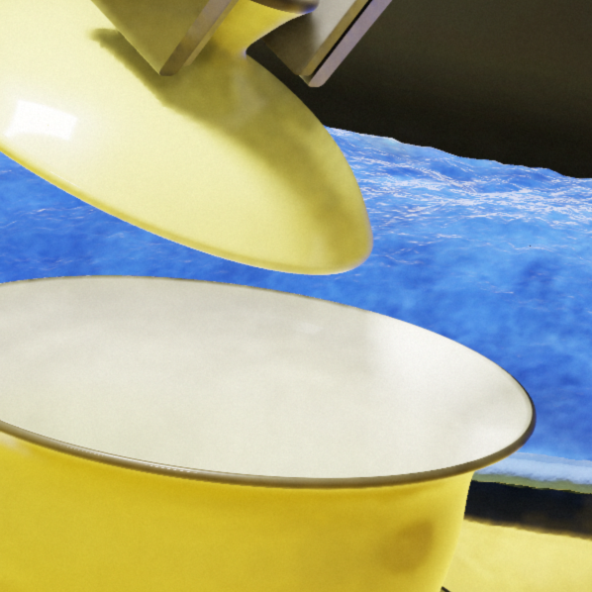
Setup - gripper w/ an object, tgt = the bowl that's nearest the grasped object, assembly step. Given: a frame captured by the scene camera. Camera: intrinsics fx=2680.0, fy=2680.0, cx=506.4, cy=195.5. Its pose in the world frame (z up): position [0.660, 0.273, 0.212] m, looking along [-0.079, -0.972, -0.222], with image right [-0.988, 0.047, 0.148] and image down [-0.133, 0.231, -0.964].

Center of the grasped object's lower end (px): [142, 143]
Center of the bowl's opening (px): [224, 368]
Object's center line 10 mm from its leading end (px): [170, 85]
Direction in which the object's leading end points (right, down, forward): [-0.46, 0.86, 0.24]
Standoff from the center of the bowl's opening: 25.7 mm
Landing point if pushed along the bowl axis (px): [122, 308]
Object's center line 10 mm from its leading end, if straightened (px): [150, 78]
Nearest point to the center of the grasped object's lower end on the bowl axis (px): [246, 195]
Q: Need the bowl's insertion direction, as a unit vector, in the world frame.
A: [0.00, 0.00, -1.00]
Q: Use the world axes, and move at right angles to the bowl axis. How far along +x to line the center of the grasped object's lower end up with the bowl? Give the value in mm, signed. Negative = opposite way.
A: -16.7
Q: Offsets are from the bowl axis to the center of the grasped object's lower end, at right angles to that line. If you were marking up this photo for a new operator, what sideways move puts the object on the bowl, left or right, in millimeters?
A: Right, 15.8 mm
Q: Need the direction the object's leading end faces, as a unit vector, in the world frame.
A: [0.32, -0.06, -0.95]
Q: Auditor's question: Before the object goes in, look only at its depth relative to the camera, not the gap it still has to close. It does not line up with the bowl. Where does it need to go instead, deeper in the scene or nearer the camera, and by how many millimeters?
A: Nearer the camera, 24.6 mm
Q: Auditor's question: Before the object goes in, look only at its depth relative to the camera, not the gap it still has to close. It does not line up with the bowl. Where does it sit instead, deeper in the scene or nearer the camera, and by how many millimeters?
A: Deeper in the scene, 24.6 mm
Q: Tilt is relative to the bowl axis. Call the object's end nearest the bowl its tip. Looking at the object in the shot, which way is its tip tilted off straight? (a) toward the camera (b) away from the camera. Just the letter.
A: b
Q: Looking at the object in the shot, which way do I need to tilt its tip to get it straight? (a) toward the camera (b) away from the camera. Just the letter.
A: a
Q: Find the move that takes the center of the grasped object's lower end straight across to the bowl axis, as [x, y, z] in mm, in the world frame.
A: [-16.7, 24.0, 0.0]
